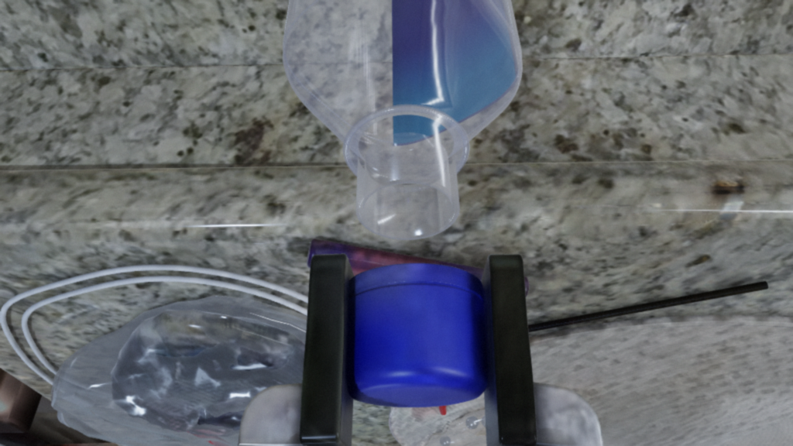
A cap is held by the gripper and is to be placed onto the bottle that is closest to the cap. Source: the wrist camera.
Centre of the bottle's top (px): (407, 211)
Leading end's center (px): (413, 289)
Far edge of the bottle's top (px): (408, 240)
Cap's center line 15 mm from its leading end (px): (414, 356)
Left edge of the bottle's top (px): (355, 213)
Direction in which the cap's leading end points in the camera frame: [-0.01, -0.89, 0.45]
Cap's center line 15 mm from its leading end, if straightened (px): (414, 352)
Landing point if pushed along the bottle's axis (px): (411, 212)

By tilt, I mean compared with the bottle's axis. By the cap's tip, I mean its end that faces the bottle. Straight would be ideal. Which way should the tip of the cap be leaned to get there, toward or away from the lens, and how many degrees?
Away from the lens, 8.4°

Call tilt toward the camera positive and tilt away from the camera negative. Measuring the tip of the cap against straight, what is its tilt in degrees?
+8.4°
